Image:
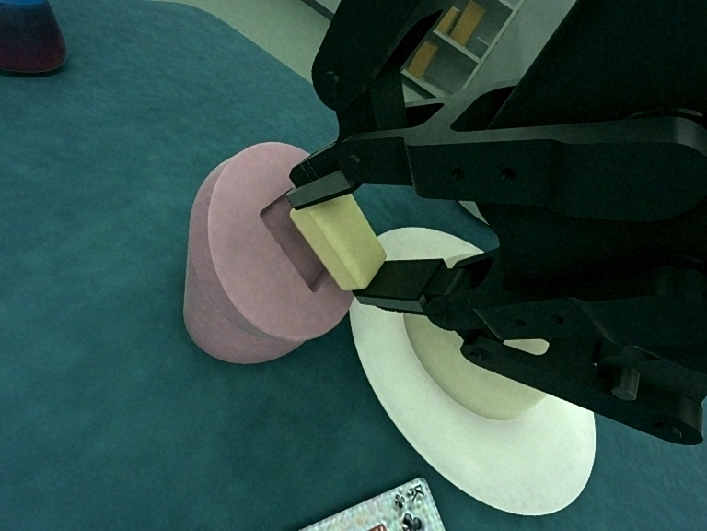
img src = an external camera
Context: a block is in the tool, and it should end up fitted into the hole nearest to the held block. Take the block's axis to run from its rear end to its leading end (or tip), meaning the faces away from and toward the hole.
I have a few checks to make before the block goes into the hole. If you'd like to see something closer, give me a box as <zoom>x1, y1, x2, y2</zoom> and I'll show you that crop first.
<zoom>200, 130, 430, 360</zoom>
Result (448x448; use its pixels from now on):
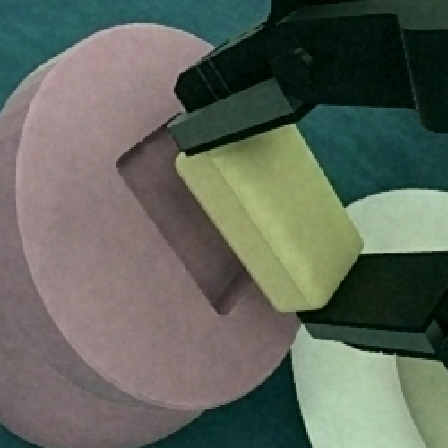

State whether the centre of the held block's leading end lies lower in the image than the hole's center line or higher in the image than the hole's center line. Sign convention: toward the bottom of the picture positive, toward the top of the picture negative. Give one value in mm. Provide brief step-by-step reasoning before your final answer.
Leading end at [253, 214], hole at [203, 215]
Gap along the axis ≈ 14.5 mm
Pushed straight in, it lands at [209, 223]
Its miss has a component of 9.8 px toward the bottom of the picture
Scale that way ≈ 4.16 px/mm
Offset = 9.8 / 4.16 = 2.4 mm
Answer: +2.4

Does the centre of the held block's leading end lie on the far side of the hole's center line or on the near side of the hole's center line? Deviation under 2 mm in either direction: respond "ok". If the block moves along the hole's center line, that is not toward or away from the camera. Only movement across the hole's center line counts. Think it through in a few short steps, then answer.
Leading end at [253, 214], hole at [203, 215]
Gap along the axis ≈ 14.5 mm
Pushed straight in, it lands at [209, 223]
Its miss has a component of 3.2 px to the far side
Scale that way ≈ 2.96 px/mm
Offset = 3.2 / 2.96 = 1.1 mm
Answer: ok

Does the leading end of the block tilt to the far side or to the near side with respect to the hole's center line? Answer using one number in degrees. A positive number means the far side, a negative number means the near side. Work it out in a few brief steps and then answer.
Leading end at [253, 214]
10 mm back along its center line: [284, 205]
If it were straight, that would be at [287, 206]
The difference has a component of 2.1 px to the near side
At about 2.81 px/mm, that's 2.1 / 2.81 = 0.7 mm
Its rear end leans asin(0.7 / 10) = 4° that way, so its leading end points to the far side
Answer: +4

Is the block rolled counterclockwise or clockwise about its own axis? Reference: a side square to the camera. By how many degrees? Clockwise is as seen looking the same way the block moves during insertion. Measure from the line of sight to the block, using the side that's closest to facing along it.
counterclockwise, 26°

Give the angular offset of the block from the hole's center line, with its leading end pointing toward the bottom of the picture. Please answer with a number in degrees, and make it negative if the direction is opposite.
+2
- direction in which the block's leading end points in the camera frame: [-0.73, 0.13, 0.67]
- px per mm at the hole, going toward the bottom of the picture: 4.2
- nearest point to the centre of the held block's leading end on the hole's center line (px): [247, 204]
